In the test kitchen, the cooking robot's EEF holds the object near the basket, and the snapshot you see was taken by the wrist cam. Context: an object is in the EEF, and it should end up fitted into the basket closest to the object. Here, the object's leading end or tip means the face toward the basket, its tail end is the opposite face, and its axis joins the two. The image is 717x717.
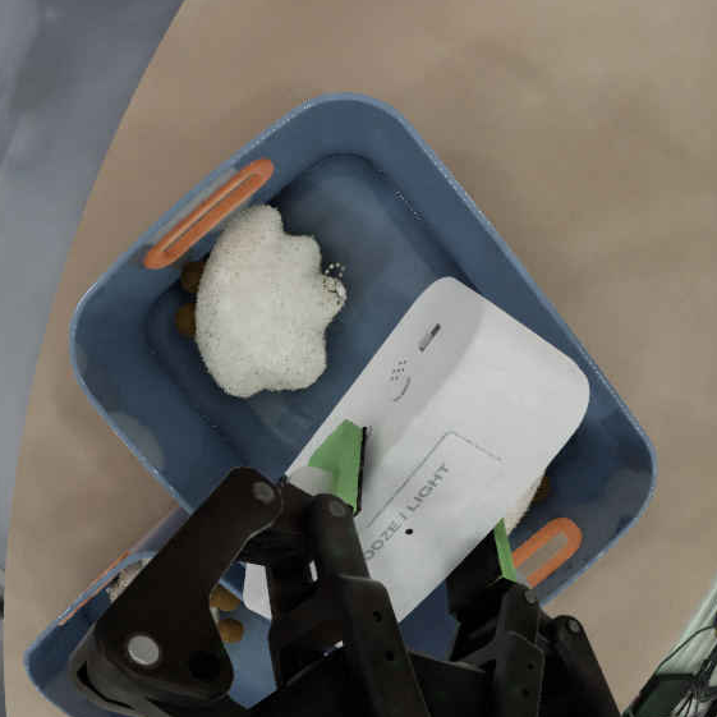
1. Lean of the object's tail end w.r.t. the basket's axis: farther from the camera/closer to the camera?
farther

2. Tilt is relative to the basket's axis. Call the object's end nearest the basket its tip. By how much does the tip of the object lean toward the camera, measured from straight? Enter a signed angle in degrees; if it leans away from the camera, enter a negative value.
9°

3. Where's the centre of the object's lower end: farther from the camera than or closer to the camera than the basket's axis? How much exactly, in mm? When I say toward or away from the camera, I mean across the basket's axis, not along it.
closer, 8.3 mm

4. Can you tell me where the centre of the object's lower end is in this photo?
(383, 429)

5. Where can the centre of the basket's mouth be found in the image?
(382, 432)

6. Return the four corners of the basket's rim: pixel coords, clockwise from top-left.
(50, 334), (355, 69), (670, 478), (406, 687)

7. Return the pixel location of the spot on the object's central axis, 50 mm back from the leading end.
(402, 495)

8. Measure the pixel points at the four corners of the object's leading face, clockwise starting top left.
(423, 288), (507, 349), (349, 541), (264, 497)

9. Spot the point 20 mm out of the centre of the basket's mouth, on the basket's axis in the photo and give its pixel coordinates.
(386, 447)

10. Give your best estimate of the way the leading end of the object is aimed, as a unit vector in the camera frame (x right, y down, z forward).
[-0.15, -0.16, 0.98]

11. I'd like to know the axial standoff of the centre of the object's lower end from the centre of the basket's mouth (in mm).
20.3 mm

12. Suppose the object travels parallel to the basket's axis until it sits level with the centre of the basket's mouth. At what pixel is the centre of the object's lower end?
(379, 416)

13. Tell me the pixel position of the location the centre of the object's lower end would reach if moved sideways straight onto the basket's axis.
(386, 447)

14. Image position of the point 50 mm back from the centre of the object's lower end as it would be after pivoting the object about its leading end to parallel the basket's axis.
(396, 475)
